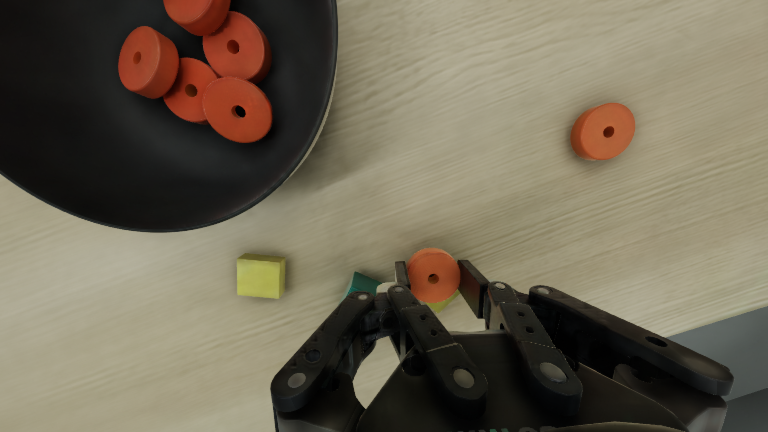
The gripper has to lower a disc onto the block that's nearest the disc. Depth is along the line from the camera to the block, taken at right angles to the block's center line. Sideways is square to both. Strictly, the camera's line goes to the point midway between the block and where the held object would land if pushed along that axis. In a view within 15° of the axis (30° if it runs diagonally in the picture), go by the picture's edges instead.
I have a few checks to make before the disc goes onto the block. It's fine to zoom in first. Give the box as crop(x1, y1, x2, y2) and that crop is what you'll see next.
crop(360, 170, 520, 330)
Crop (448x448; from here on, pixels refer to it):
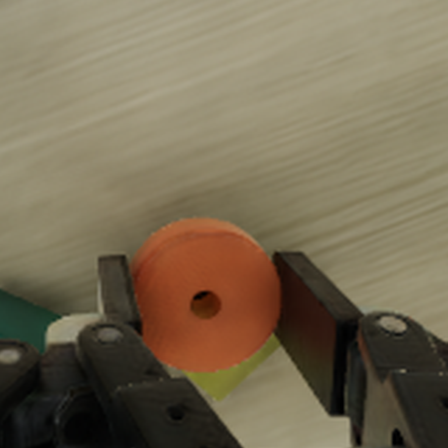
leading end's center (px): [197, 285]
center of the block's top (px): [221, 331]
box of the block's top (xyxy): [137, 253, 305, 405]
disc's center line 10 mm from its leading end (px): [206, 303]
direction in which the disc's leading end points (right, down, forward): [-0.02, -0.19, 0.98]
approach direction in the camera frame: [-0.02, -0.22, 0.98]
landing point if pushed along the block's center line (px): [194, 279]
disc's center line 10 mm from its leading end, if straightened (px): [206, 304]
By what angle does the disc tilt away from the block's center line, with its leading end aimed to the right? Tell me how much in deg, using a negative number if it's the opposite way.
-1
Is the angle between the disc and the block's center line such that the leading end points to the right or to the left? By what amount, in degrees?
1° left
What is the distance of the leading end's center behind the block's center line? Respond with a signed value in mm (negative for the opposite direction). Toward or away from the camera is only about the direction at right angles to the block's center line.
-16.8
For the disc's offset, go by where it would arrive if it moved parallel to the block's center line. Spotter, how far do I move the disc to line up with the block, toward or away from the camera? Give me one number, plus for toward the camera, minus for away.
-16.8 mm
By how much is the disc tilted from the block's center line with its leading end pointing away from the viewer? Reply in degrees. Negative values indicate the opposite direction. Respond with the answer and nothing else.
1
